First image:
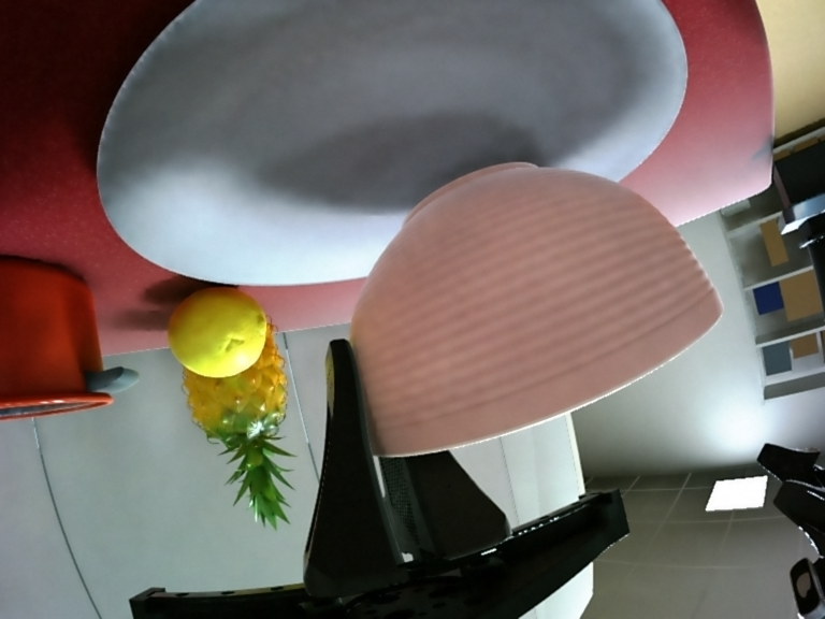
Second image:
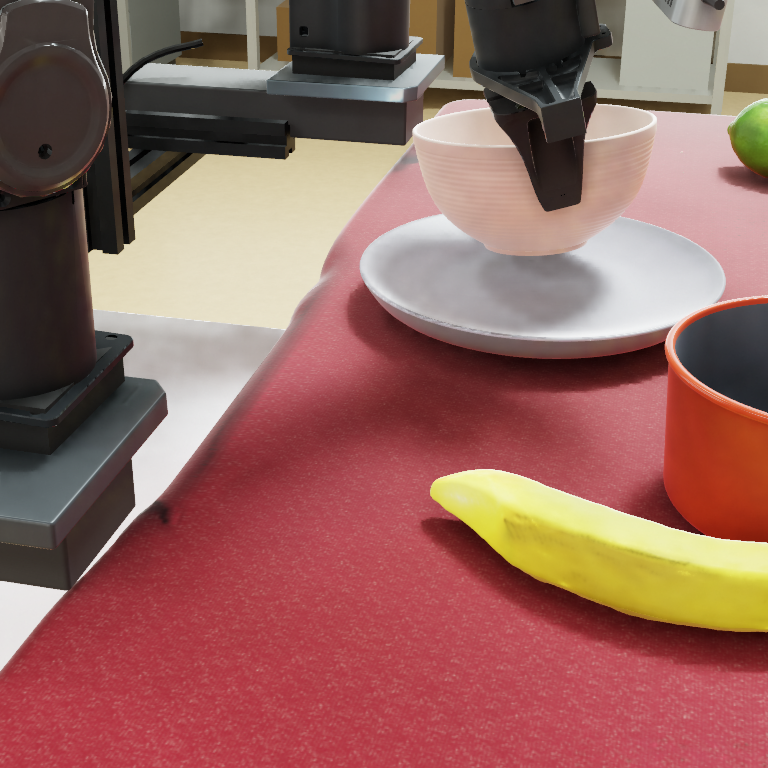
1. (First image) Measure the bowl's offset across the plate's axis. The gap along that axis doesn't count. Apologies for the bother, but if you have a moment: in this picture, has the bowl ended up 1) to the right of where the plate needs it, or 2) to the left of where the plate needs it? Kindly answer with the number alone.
1

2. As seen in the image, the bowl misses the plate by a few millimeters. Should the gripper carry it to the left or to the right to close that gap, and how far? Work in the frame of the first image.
To the left, 22 mm

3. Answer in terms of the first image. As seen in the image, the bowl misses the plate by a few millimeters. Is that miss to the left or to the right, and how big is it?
To the right, 22 mm

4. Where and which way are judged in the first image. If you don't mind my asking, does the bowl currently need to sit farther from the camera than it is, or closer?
closer

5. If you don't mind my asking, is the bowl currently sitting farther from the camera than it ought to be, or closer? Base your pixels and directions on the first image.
farther

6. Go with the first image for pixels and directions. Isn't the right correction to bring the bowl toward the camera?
Yes

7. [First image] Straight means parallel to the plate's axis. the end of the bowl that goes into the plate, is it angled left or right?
left

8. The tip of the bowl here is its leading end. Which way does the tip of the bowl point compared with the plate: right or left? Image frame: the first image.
Left
